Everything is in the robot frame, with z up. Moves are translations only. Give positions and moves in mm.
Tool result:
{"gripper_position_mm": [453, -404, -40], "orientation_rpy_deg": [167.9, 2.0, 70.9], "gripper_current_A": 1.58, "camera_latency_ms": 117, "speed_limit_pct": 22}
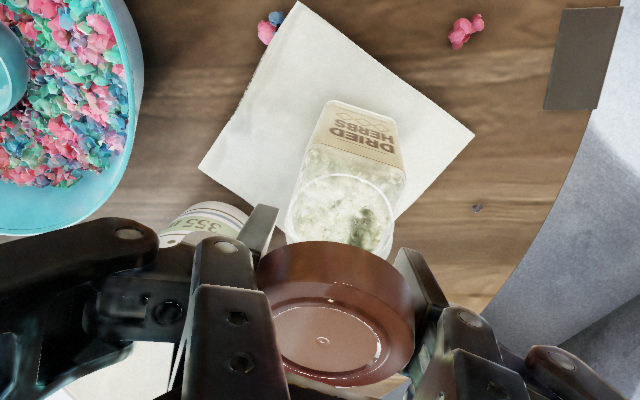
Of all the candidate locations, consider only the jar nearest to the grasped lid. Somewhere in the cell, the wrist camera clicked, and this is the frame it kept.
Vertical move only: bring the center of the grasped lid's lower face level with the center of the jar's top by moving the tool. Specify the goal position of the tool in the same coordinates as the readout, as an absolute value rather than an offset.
[453, -404, -76]
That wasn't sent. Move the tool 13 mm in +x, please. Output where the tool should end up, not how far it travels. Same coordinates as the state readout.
[466, -404, -40]
